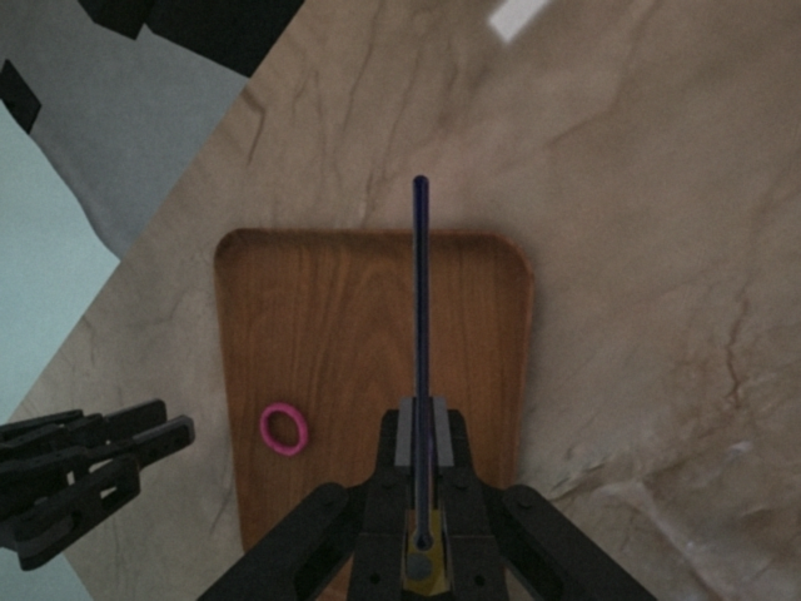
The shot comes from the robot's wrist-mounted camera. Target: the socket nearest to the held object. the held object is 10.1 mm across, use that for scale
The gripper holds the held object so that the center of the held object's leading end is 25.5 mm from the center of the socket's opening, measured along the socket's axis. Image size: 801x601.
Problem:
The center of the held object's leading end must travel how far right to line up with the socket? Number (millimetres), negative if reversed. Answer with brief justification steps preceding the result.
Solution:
Leading end at (423, 547), socket at (416, 566)
Gap along the axis ≈ 25.5 mm
Pushed straight in, it lands at (421, 592)
Its miss has a component of 5.7 px right
Scale that way ≈ 2.06 px/mm
Offset = 5.7 / 2.06 = 2.8 mm
=> -2.8

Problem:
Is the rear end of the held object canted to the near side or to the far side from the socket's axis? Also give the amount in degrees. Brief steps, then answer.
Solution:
If it were straight, the held object would be seen about 45° from end-on
It's seen about 45° from end-on
Its rear end leans 45 - 45 = 0°
=> 0°

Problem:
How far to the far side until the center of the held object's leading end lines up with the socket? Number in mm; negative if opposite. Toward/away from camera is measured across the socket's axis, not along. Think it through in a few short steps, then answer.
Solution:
Leading end at (423, 547), socket at (416, 566)
Gap along the axis ≈ 25.5 mm
Pushed straight in, it lands at (421, 592)
Its miss has a component of 25.7 px to the near side
Scale that way ≈ 1.9 px/mm
Offset = 25.7 / 1.9 = 13.5 mm
=> 13.5

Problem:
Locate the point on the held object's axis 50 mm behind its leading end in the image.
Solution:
(422, 448)

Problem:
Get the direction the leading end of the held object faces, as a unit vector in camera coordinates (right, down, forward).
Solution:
[0.02, 0.98, 0.21]

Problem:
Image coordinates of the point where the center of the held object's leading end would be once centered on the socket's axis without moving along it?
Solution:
(418, 523)
